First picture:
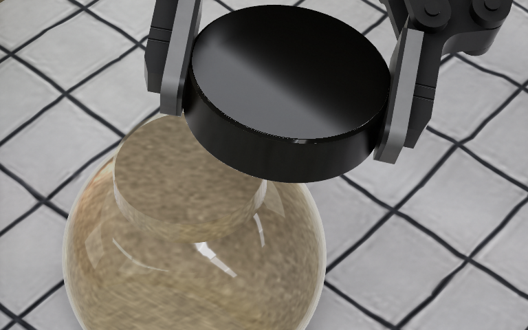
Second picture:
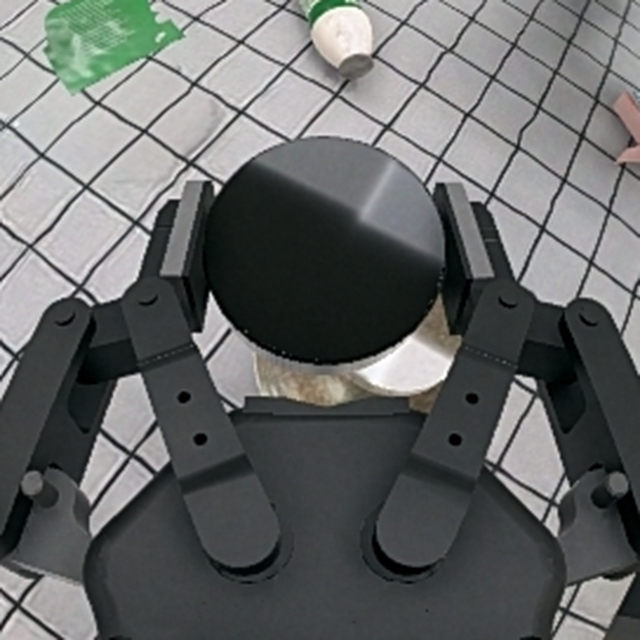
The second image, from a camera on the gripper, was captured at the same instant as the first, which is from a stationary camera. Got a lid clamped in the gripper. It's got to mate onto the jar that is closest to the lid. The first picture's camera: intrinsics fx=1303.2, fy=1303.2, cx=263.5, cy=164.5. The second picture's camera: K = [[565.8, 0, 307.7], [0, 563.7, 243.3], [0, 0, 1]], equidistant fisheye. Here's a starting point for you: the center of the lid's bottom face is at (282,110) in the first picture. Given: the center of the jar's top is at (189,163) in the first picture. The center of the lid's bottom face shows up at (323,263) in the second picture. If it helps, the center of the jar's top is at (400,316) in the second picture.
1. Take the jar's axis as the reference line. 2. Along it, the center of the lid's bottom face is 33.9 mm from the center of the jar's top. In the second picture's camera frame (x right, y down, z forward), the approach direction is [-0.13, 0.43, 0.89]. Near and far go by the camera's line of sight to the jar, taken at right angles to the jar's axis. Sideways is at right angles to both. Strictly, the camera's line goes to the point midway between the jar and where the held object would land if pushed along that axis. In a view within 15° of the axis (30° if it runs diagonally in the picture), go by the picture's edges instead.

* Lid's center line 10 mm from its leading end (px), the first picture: (287,87)
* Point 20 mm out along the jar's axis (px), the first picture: (186,123)
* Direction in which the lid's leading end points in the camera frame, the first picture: [-0.14, 0.69, 0.71]
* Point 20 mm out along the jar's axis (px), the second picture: (418,295)
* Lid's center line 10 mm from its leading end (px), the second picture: (324,251)
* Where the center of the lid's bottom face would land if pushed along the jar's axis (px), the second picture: (308,304)
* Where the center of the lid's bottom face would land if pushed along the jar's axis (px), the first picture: (281,180)
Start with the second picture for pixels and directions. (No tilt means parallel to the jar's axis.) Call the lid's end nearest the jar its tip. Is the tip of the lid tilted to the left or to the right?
The tip is tilted to the right.
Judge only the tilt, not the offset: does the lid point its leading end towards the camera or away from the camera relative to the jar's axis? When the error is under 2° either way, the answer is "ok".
Away
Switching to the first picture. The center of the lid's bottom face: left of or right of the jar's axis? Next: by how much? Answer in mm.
31 mm right
